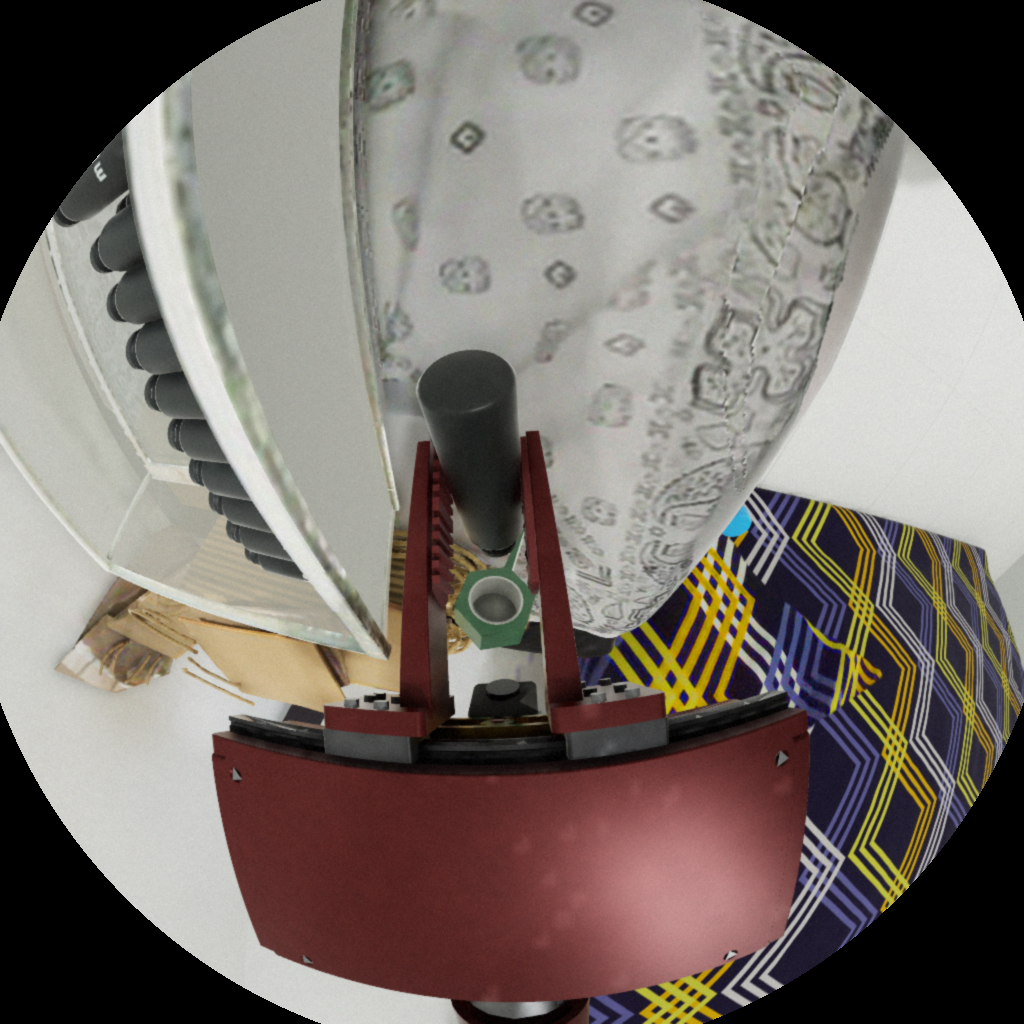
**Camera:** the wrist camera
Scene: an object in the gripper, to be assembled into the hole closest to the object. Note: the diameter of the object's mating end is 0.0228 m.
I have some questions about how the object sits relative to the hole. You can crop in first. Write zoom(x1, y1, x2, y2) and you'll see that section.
zoom(370, 400, 770, 800)
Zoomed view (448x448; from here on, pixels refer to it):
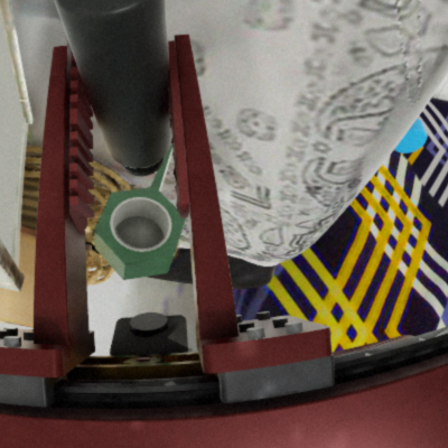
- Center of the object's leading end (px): [142, 156]
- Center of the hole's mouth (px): [141, 223]
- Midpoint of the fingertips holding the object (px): [125, 63]
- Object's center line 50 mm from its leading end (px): [125, 78]
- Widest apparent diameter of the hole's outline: 56 px
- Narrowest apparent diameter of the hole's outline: 49 px
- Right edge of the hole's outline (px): [168, 227]
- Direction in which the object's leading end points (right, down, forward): [0.06, 0.49, 0.87]
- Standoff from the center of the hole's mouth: 34.9 mm
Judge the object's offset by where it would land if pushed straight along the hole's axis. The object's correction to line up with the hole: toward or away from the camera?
Toward
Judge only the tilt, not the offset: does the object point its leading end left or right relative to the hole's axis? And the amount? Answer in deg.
Right, 8 deg
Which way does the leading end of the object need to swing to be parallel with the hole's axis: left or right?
Left
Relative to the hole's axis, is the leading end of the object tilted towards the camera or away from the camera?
Away
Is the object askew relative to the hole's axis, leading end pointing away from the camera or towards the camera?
Away
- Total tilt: 15 deg
